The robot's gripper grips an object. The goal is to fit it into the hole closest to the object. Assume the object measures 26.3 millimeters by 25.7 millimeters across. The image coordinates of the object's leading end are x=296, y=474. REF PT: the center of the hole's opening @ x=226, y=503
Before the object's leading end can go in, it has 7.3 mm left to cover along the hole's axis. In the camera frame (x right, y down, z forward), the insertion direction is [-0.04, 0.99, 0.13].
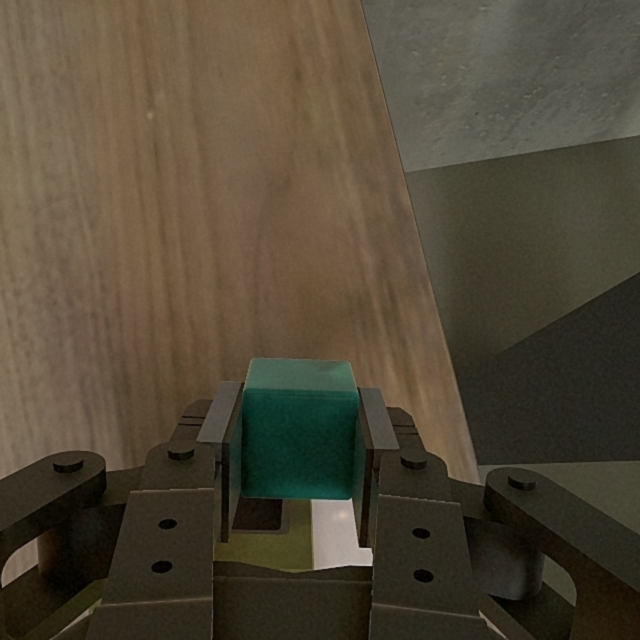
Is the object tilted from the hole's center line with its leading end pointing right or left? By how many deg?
0°
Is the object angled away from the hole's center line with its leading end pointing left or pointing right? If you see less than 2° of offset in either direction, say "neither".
neither
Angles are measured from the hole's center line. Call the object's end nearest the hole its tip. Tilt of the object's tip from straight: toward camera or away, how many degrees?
Away, 6°
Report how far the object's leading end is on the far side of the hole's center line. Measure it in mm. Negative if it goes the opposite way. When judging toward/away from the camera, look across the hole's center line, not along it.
0.8
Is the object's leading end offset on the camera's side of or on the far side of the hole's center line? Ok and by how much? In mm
0.8 mm to the far side
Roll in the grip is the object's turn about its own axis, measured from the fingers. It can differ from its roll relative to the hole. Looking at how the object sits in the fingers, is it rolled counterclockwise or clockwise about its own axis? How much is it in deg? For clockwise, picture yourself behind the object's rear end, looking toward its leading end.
1° counterclockwise
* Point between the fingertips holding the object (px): x=298, y=431
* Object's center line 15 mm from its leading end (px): x=299, y=419
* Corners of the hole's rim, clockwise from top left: x=180, y=481, x=283, y=483, x=280, y=530, x=157, y=527
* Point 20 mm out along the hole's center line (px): x=227, y=426
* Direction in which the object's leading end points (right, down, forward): [-0.05, 0.97, 0.24]
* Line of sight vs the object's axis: 62°
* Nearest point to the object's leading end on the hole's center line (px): x=226, y=475
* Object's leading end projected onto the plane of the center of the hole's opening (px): x=295, y=502
